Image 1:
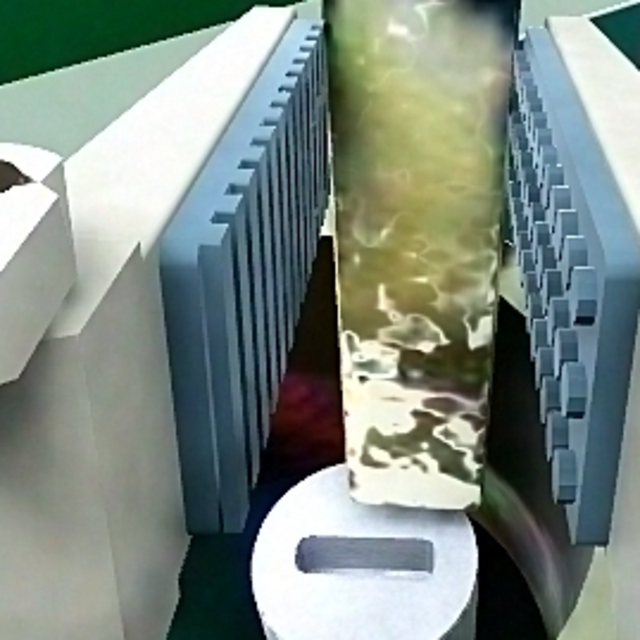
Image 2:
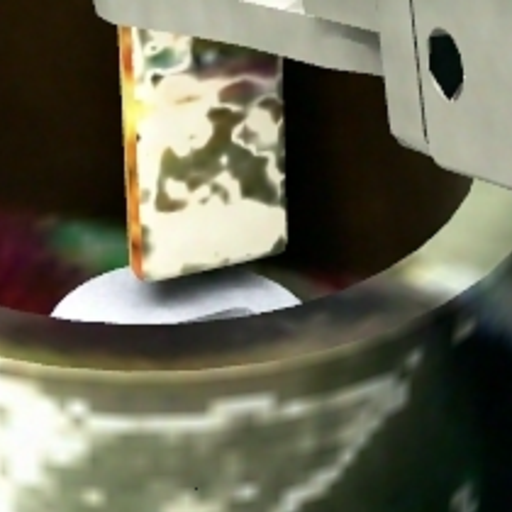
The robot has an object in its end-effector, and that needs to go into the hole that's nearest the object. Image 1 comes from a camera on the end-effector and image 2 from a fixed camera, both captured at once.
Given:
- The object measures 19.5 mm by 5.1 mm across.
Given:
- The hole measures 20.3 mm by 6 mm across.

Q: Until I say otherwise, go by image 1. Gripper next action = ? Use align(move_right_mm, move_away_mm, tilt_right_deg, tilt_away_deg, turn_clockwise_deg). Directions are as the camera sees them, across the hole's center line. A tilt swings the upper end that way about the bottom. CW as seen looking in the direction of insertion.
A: align(-7.7, -6.5, -2, -8, -2)
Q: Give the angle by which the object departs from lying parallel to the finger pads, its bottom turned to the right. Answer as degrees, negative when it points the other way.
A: 0
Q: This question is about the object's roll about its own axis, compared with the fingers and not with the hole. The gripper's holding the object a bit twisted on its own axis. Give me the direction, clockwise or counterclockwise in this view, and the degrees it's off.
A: Clockwise, 3°
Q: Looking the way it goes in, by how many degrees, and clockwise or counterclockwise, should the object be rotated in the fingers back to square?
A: It should be rotated 3° counterclockwise back to square.
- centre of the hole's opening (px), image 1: (365, 556)
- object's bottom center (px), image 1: (415, 498)
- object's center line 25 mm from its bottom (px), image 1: (417, 376)
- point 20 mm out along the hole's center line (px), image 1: (357, 482)
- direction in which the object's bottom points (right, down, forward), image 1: [-0.02, 0.77, 0.64]
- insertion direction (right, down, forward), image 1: [-0.01, 0.67, 0.74]
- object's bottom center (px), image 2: (208, 264)
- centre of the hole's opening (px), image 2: (181, 337)
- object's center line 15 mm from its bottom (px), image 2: (204, 150)
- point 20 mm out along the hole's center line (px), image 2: (183, 195)
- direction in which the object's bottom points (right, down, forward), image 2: [0.04, 0.88, 0.47]
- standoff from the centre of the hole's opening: 4 mm
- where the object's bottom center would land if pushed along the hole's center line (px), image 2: (208, 291)
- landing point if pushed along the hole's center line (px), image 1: (416, 511)
